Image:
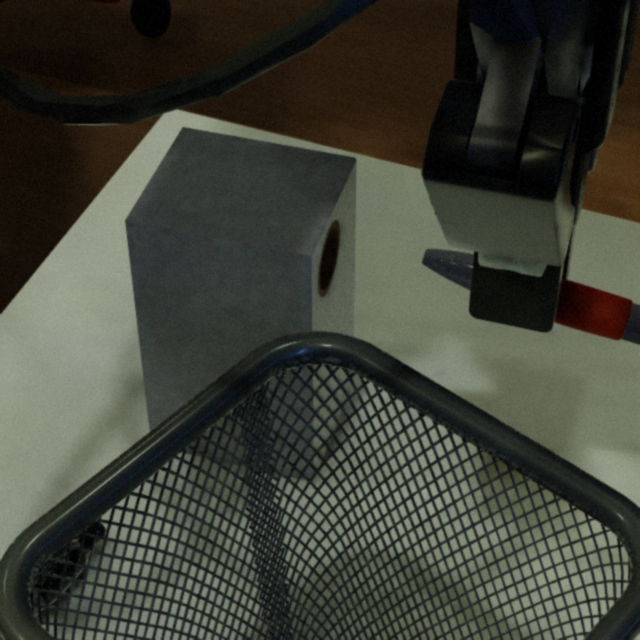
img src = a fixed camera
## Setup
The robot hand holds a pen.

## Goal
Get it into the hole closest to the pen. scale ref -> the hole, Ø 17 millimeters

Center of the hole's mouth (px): [329, 258]
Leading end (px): [424, 256]
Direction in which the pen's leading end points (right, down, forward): [-0.95, -0.31, 0.11]
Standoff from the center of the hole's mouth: 23.8 mm
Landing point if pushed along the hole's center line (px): [336, 239]
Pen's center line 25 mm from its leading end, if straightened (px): [518, 274]

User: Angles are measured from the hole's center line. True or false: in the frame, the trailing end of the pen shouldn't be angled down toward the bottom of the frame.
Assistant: True

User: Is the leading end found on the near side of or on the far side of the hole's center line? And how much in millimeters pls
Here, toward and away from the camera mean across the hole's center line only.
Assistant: 3.7 mm to the far side

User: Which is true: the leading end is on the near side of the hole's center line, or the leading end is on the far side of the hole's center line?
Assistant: Far side

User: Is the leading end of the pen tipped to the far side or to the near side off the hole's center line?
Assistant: Near side

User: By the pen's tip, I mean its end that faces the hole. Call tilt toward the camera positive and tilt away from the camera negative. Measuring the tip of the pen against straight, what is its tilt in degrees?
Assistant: +5.7°
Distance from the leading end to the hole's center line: 6.5 mm
